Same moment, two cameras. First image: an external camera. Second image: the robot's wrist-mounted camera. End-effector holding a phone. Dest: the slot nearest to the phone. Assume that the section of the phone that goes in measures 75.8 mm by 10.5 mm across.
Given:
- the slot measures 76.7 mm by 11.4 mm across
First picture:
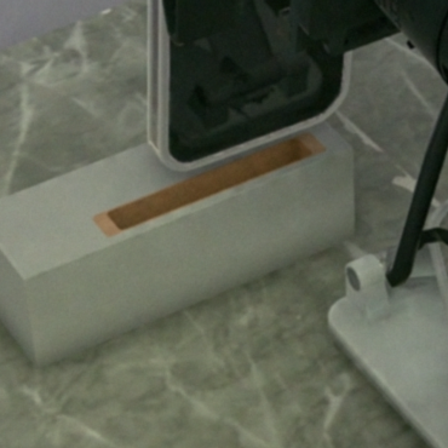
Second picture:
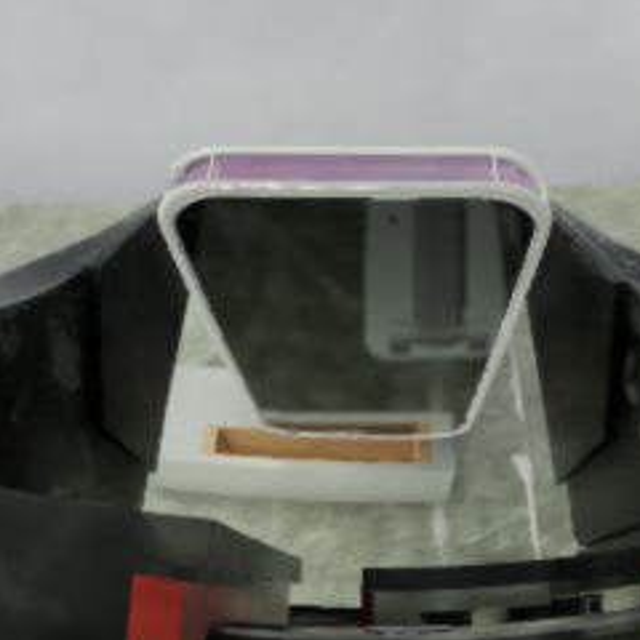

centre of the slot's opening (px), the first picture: (210, 183)
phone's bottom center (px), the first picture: (248, 139)
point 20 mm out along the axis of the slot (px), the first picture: (207, 138)
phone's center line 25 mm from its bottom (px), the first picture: (250, 85)
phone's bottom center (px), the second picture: (363, 426)
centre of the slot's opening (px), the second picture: (315, 445)
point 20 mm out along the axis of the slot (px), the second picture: (309, 425)
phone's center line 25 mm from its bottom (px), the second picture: (362, 404)
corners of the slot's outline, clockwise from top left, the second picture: (218, 427), (417, 433), (417, 460), (214, 453)
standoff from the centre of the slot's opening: 7.9 mm
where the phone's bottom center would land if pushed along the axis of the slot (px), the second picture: (364, 434)
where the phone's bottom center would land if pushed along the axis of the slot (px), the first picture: (249, 156)
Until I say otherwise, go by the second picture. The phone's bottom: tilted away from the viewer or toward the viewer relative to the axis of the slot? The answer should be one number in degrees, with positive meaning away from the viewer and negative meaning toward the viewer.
6
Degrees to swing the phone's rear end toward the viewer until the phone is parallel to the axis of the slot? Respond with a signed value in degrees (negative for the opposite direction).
-6
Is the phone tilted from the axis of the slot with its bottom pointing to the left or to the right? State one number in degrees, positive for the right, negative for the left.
-1
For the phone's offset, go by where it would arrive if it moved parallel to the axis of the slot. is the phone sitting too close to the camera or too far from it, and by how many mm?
too far from the camera, 1.0 mm
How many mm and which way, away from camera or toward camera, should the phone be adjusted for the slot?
1.0 mm toward the camera.
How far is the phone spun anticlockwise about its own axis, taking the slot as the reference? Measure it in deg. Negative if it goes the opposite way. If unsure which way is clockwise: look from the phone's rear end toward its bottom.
0
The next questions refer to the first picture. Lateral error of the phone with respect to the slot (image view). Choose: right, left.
Right
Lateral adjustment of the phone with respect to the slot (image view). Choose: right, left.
Left
